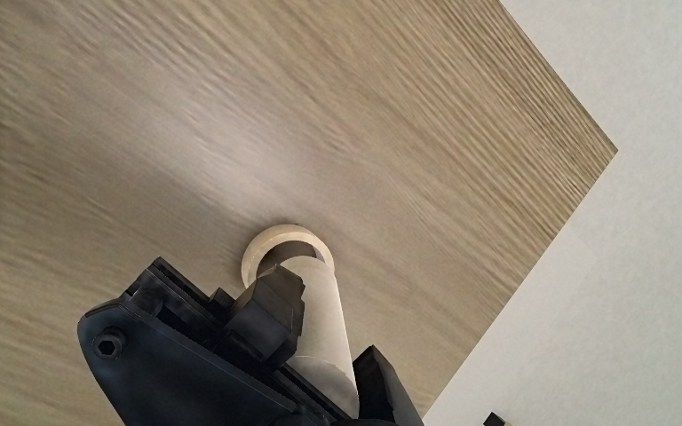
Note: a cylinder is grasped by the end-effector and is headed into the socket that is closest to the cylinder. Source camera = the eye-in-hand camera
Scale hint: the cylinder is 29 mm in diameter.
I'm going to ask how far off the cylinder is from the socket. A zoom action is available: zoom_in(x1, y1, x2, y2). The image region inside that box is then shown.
zoom_in(180, 136, 470, 426)
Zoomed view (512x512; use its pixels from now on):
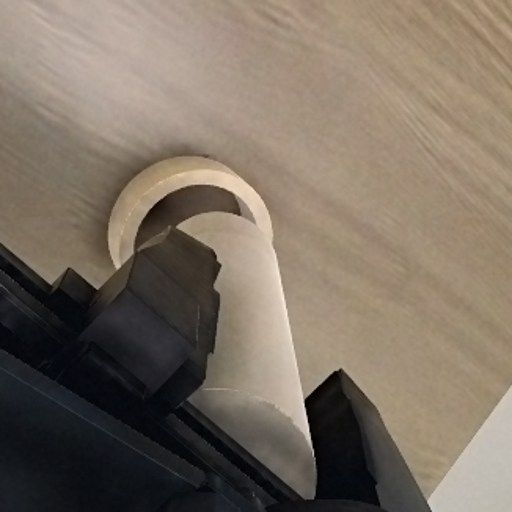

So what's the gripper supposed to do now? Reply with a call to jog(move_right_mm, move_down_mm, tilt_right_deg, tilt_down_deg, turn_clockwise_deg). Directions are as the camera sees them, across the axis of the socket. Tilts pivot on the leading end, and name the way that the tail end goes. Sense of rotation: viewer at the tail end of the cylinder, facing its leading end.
jog(0.2, 0.1, 17, 3, 0)
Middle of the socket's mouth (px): (198, 246)
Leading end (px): (216, 270)
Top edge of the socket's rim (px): (196, 184)
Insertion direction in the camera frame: [-0.35, -0.22, 0.91]
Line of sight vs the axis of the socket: 25°
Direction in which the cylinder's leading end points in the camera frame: [-0.07, -0.18, 0.98]
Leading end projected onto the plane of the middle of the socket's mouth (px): (197, 246)
